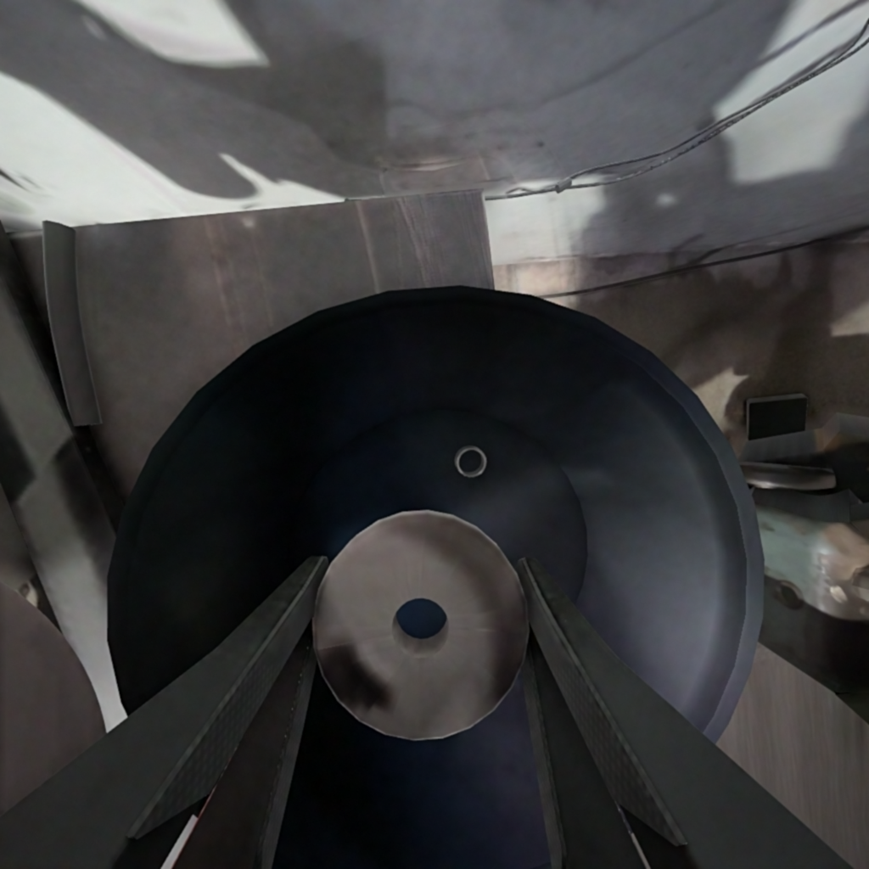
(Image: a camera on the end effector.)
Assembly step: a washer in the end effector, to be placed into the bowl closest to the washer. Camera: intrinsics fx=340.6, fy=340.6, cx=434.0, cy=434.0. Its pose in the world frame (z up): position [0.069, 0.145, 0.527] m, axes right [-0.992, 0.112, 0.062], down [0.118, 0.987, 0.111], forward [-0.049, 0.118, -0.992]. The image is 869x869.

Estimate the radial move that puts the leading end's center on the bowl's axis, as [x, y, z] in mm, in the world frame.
[-9.2, 10.7, 0.0]
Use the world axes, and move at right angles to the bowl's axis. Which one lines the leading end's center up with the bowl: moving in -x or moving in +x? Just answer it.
-x
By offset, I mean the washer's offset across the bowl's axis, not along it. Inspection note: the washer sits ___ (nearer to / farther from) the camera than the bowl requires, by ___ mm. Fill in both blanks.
Nearer to, 10.7 mm
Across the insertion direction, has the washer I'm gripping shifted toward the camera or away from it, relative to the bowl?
It has shifted toward the camera.
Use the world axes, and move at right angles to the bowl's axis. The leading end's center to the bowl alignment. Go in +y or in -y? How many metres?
0.0107 m +y
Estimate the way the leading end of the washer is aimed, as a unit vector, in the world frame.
[-0.04, 0.20, -0.98]
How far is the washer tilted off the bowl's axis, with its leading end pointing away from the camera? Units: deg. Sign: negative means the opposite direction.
12
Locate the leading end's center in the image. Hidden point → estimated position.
[421, 611]
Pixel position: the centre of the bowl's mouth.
[456, 627]
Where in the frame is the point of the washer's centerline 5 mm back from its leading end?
[421, 620]
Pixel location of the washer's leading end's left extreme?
[321, 624]
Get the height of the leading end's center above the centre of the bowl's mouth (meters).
0.0066
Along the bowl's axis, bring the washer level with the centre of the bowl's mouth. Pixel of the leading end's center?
[421, 597]
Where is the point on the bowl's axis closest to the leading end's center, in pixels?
[459, 643]
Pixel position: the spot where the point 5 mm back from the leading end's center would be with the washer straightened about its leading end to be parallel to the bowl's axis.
[422, 624]
